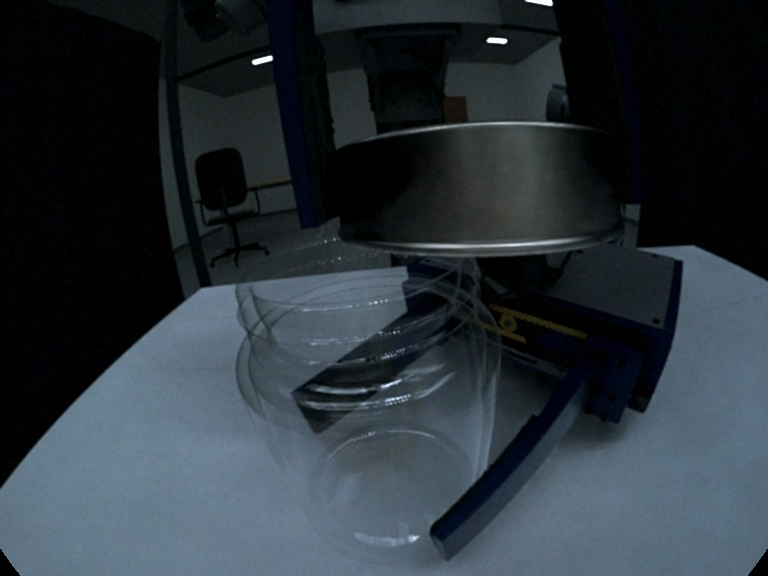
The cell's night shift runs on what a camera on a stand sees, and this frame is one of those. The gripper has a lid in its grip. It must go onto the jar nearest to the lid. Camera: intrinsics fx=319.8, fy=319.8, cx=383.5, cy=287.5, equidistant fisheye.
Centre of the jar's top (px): x=353, y=255
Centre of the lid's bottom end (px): x=480, y=218
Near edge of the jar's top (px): x=321, y=308
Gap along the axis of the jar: 6.1 mm
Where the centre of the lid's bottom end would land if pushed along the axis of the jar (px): x=481, y=241
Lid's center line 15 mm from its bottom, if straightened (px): x=478, y=161

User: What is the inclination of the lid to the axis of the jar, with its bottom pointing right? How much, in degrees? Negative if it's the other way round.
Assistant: 1

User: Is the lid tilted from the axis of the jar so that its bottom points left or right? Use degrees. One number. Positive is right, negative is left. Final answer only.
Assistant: 1

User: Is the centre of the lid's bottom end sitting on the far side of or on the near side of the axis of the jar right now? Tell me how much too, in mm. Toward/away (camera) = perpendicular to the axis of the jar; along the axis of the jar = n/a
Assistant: 5.6 mm to the far side

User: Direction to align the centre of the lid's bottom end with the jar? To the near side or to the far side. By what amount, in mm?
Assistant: 5.6 mm to the near side

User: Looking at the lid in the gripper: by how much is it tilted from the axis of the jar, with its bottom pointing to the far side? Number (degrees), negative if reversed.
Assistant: -1

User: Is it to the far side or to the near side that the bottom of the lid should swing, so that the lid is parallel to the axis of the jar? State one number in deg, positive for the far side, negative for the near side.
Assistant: 1
